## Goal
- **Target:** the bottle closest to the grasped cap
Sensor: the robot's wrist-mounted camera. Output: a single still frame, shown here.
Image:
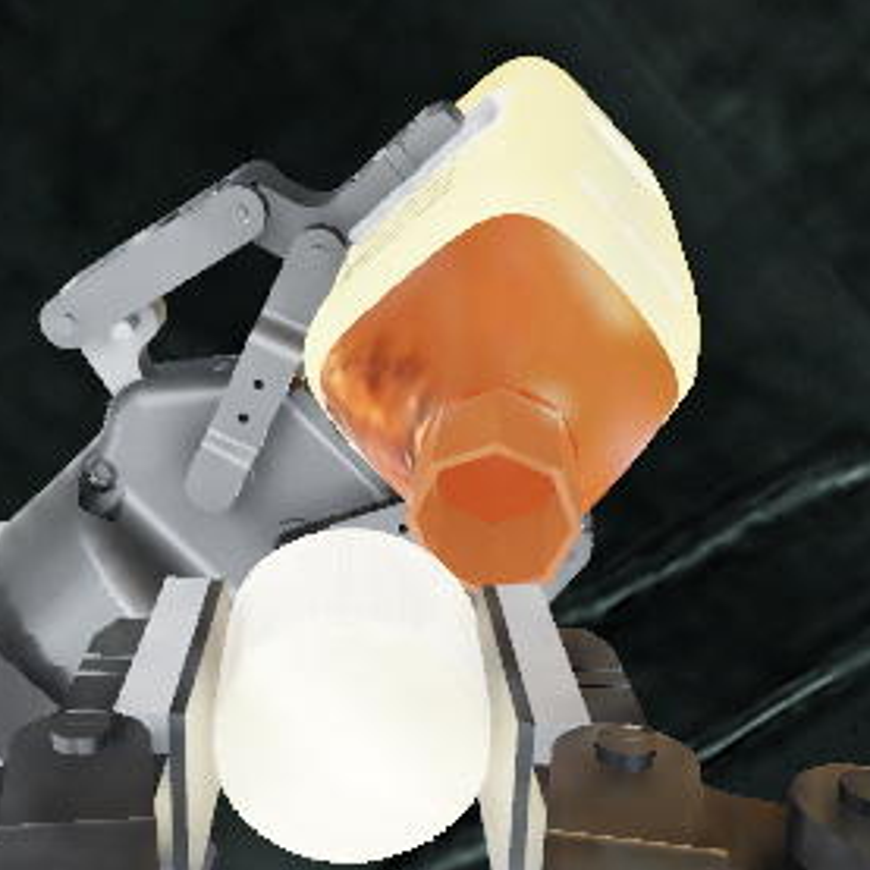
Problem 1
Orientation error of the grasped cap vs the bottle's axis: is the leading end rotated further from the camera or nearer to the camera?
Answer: Further

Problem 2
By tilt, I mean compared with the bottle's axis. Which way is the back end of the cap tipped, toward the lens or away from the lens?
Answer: Toward the lens

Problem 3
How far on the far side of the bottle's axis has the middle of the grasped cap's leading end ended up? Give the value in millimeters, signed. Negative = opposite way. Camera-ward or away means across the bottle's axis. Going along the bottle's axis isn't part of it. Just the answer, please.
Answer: +3.4

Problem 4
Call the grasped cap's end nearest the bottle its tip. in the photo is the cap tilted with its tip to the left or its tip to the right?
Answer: left

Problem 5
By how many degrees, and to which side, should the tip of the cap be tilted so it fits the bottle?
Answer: 5.8° to the right
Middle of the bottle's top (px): (492, 524)
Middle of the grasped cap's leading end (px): (354, 643)
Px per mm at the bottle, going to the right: 7.2
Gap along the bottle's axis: 31.1 mm
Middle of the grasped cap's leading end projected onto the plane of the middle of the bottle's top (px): (380, 528)
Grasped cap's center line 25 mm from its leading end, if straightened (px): (325, 767)
